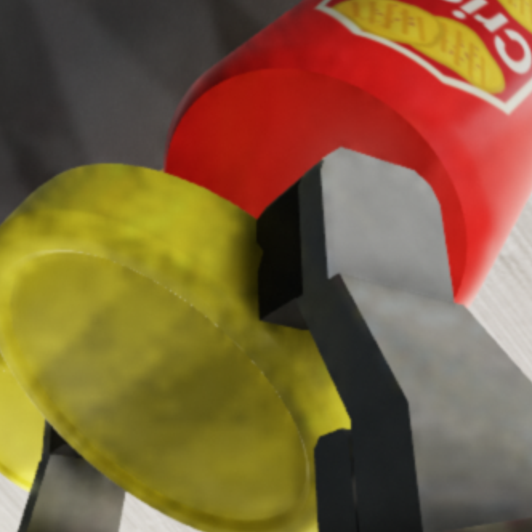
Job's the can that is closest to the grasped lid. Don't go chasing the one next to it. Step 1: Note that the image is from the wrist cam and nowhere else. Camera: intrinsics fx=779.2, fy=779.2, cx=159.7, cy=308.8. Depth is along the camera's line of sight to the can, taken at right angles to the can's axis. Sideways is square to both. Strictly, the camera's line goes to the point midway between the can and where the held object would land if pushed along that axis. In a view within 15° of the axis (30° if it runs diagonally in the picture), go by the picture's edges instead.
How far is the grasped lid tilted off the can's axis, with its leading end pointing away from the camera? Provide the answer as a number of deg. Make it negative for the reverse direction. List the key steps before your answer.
If it were straight, the grasped lid would be seen about 53° from end-on
It's seen about 57° from end-on
Its back end leans 57 - 53 = 4° away from the camera, so its leading end points towards the camera
So: -4

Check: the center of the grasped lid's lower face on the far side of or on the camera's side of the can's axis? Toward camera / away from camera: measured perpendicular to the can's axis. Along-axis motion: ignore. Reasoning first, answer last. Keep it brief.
Leading end at (185, 349), can at (300, 226)
Gap along the axis ≈ 34.5 mm
Pushed straight on, it lands at (278, 244)
Its miss has a component of 28.8 px away from the camera
Scale that way ≈ 3.95 px/mm
Offset = 28.8 / 3.95 = 7.3 mm
So: Far side

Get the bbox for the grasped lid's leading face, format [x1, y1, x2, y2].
[21, 162, 390, 499]

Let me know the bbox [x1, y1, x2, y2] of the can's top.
[164, 63, 472, 359]

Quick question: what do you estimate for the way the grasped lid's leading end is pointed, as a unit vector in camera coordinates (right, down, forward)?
[0.56, -0.61, 0.55]
